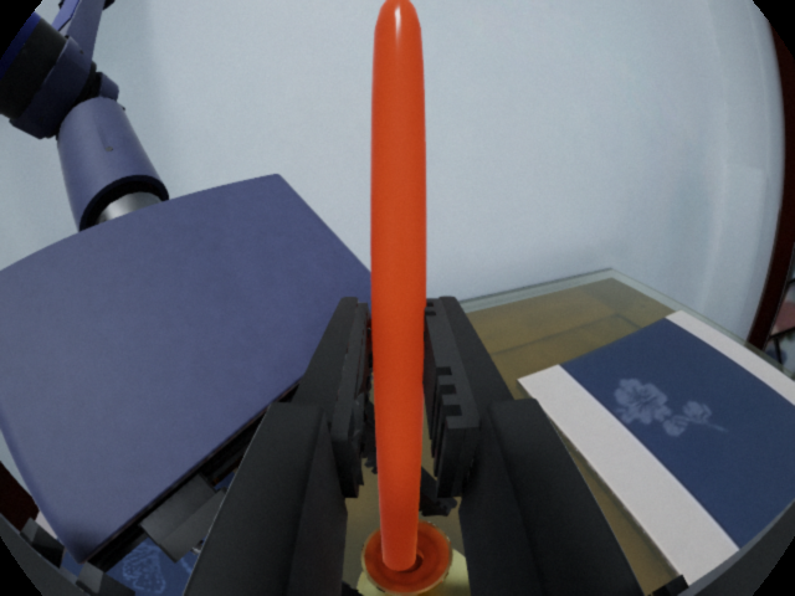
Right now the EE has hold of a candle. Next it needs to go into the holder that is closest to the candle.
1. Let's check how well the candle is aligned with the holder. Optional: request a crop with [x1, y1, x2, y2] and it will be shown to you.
[310, 426, 480, 596]
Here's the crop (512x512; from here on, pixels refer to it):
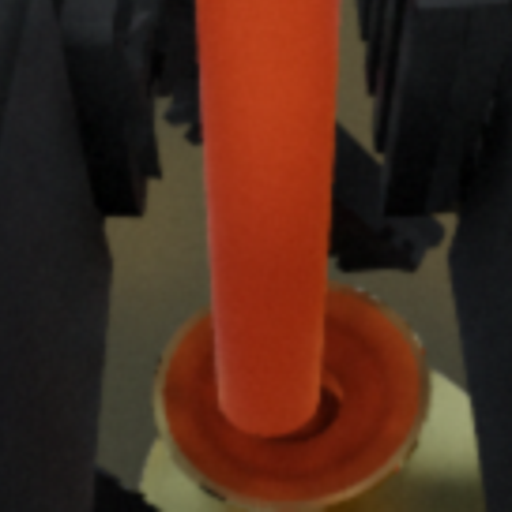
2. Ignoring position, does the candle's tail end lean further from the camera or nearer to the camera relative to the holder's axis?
further
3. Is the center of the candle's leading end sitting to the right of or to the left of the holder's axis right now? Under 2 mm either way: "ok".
left
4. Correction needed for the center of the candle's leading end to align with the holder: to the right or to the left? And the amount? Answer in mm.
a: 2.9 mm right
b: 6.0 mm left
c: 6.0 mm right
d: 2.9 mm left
a
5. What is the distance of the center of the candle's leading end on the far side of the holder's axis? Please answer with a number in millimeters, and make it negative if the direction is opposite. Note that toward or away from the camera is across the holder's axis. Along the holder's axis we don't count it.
-3.1
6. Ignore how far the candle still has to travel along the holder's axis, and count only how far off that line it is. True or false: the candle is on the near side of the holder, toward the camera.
True
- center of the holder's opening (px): (290, 389)
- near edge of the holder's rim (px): (326, 491)
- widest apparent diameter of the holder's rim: 247 px
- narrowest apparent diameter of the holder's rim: 207 px
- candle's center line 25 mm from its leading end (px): (268, 287)
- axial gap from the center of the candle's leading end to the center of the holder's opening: 6.4 mm
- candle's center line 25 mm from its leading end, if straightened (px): (242, 327)
